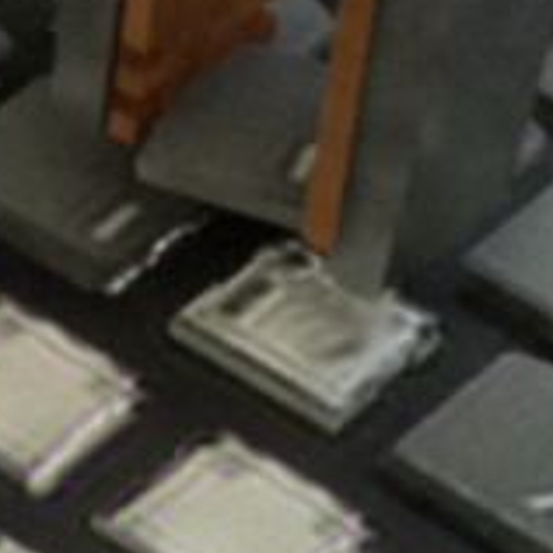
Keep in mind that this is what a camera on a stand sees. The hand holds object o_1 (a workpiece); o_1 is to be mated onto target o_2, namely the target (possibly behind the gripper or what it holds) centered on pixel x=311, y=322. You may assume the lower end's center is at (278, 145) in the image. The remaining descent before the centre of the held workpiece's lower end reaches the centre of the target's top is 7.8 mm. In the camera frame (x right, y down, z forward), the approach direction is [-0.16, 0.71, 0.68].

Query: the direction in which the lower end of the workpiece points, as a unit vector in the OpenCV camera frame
[-0.15, 0.72, 0.68]
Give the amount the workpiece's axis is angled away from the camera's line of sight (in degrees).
50
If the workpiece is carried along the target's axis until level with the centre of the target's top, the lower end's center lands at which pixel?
(264, 232)
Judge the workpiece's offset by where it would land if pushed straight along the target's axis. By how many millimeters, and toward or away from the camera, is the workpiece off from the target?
8 mm away from the camera.
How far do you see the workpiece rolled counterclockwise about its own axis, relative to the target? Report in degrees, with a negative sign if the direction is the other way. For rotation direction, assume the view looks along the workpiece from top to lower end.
18
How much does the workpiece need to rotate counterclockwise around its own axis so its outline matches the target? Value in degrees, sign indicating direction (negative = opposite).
-18
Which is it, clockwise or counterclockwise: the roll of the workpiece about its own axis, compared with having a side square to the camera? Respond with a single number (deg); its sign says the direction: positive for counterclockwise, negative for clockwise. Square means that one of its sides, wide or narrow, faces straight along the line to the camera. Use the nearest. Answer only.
-13
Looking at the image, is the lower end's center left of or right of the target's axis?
left
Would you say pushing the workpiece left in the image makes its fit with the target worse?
Yes
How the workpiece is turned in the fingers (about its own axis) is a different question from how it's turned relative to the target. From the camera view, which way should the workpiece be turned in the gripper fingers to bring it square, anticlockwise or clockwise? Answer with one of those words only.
clockwise
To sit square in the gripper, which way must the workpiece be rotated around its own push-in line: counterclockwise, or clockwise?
It must be rotated clockwise, by 18 degrees.
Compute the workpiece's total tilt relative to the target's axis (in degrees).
1
